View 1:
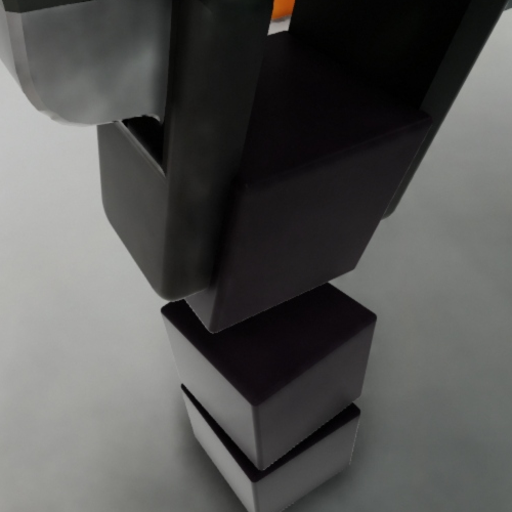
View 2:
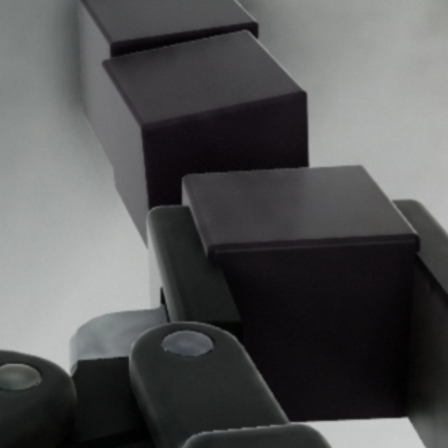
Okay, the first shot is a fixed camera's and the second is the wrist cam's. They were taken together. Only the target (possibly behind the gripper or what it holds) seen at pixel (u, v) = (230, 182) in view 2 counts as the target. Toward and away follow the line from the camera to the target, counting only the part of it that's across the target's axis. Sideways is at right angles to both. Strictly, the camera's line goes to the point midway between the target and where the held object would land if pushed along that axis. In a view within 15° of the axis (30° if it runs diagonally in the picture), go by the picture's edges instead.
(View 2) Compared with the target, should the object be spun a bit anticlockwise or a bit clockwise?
anticlockwise

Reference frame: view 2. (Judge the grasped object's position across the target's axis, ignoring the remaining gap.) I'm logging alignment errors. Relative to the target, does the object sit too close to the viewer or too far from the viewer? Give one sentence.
It sits too far from the viewer.

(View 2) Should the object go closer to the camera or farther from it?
Closer

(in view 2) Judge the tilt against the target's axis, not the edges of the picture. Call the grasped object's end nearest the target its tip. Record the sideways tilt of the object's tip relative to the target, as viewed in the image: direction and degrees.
Right, 4°

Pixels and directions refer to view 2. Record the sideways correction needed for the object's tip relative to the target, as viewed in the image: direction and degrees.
Left, 4°

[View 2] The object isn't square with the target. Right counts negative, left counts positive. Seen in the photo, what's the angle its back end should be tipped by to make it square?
-4°

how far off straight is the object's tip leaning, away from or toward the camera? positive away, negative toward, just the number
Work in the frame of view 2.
+13°

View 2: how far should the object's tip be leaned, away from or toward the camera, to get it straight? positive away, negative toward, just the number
-13°
